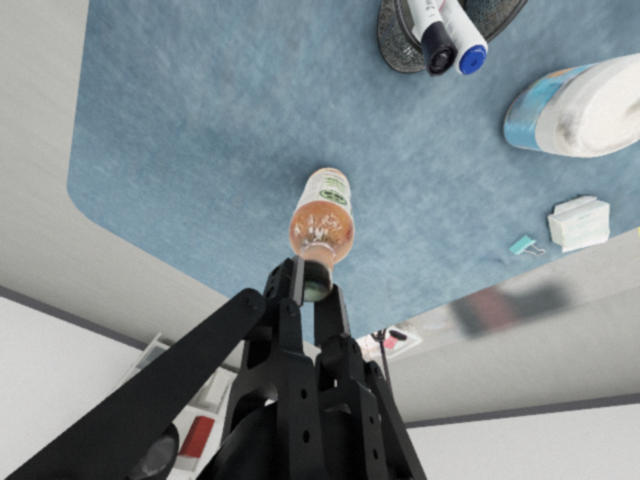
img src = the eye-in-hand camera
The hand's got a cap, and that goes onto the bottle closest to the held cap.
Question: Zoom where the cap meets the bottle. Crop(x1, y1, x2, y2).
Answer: crop(270, 210, 370, 310)
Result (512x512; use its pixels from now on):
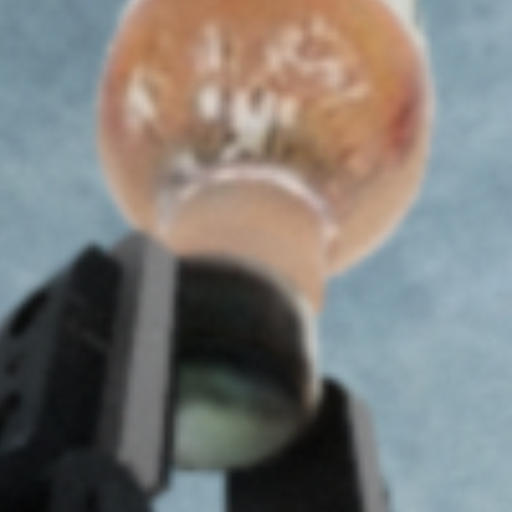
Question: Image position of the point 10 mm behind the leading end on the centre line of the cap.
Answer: (205, 382)
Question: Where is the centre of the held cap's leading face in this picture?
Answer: (209, 327)
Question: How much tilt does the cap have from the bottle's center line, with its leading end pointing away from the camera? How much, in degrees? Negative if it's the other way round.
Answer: -1
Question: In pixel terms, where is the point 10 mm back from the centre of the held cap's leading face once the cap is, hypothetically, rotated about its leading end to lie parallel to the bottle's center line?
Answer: (200, 381)
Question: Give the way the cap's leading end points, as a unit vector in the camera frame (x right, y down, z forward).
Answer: [0.01, -0.59, 0.80]
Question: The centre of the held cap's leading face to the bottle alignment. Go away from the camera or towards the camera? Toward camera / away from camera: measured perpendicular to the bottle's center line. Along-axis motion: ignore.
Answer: Away
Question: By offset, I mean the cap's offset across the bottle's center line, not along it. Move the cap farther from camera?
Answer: Yes
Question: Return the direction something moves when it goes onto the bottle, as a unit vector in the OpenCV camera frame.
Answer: [0.09, -0.57, 0.82]
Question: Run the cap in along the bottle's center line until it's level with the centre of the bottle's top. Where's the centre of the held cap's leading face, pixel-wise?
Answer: (219, 273)
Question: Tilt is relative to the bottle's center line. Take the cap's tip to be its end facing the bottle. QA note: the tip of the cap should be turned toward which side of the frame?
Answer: Right
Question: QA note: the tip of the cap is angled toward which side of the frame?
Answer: Left
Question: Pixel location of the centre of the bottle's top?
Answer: (238, 289)
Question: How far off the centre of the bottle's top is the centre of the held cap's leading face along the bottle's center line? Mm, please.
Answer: 11.5 mm
